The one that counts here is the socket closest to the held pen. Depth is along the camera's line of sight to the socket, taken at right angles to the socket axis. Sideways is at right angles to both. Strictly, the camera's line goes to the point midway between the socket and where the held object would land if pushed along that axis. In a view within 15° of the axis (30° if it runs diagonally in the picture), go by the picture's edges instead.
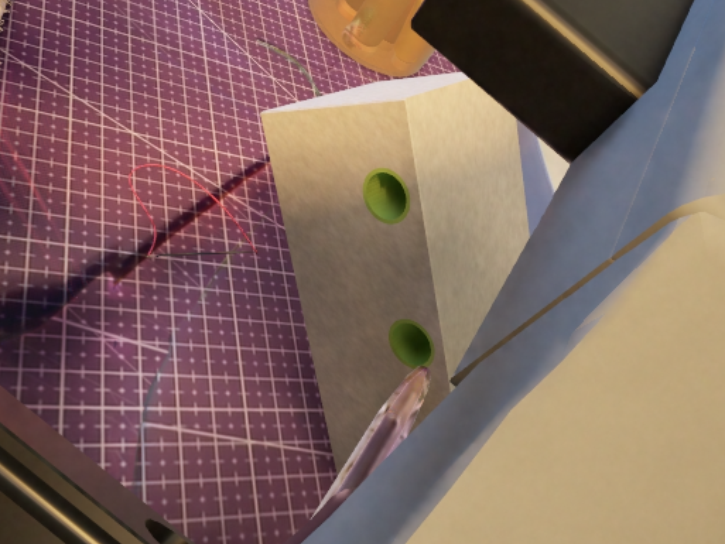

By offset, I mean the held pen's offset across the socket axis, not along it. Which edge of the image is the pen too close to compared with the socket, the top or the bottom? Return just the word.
bottom
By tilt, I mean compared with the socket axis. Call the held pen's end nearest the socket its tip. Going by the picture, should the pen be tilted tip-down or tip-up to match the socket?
tip-down
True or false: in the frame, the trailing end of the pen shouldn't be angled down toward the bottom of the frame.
True
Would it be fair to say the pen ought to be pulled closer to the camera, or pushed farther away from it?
pushed
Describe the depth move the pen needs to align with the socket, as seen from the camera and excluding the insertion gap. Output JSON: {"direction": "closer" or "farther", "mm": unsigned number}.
{"direction": "farther", "mm": 2.2}
